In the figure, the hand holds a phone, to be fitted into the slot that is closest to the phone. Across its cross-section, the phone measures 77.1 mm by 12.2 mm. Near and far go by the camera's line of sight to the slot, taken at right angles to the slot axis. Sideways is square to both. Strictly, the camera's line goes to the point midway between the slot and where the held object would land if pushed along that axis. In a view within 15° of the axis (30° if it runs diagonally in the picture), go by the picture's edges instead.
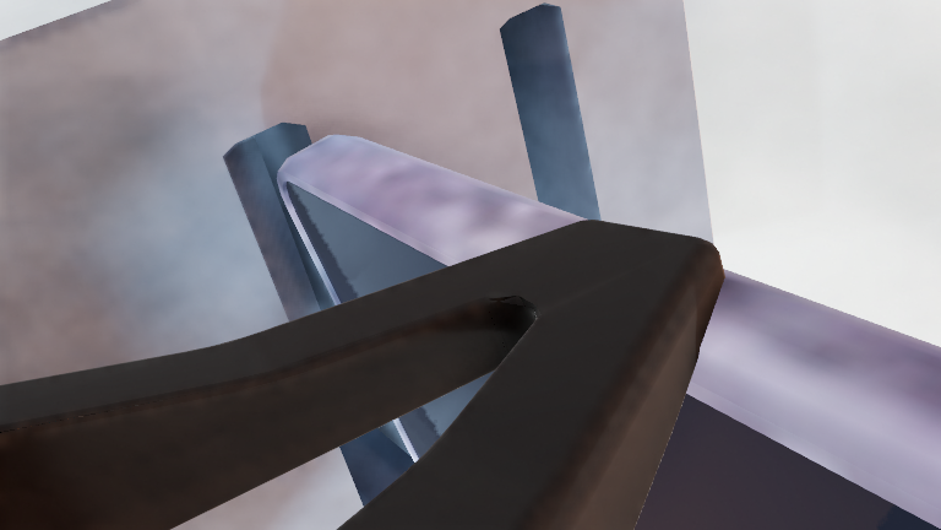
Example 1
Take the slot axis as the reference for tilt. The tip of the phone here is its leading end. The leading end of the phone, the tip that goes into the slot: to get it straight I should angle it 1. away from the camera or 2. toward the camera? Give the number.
2

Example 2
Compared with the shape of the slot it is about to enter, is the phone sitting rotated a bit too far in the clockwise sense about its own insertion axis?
No

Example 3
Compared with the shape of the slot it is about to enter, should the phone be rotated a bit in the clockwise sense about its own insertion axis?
Yes

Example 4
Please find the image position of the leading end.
(386, 336)

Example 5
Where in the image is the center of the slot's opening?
(337, 335)

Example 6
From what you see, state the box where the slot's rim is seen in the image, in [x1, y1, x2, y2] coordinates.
[220, 113, 427, 517]

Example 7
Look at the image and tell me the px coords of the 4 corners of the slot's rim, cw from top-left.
(220, 150), (301, 113), (427, 475), (367, 517)

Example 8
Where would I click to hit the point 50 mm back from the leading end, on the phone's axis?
(561, 465)

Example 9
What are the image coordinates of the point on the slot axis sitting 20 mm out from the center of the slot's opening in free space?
(396, 376)

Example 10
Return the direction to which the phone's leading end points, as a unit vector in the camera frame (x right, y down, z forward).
[-0.51, -0.26, 0.82]

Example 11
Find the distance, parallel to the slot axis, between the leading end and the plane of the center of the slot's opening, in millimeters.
12 mm

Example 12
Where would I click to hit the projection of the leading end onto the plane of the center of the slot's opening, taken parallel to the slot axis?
(353, 314)

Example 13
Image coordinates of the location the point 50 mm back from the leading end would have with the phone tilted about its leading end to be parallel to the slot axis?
(585, 468)

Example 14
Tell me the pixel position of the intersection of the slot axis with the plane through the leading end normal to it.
(370, 358)
